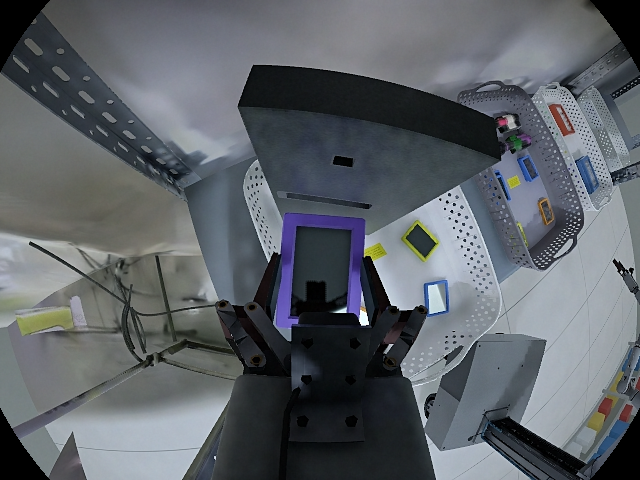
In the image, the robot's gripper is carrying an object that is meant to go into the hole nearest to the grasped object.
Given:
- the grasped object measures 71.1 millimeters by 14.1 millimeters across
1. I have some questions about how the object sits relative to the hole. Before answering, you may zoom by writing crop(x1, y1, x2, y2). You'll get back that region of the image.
crop(220, 140, 390, 310)
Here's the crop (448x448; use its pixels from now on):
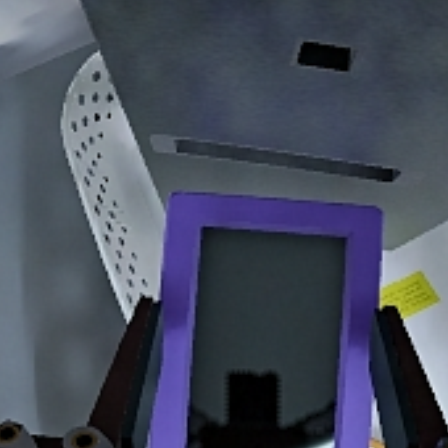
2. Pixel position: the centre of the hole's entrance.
[287, 160]
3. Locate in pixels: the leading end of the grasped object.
[276, 200]
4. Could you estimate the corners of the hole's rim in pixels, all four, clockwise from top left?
[173, 138], [404, 170], [391, 183], [176, 152]
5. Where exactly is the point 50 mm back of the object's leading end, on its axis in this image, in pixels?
[266, 352]
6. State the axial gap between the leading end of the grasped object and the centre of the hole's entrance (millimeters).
11.6 mm
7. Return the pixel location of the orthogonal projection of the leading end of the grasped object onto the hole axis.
[283, 195]
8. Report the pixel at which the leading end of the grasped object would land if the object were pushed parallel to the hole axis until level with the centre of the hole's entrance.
[280, 166]
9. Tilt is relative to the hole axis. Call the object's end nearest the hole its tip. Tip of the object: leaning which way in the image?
Left
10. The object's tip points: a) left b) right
a
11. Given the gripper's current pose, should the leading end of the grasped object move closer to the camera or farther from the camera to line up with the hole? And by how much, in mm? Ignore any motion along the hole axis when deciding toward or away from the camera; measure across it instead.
Can't tell exactly from this view: somewhere between 18.0 mm closer and 5.0 mm closer. I'd look again from closer, or from another side.
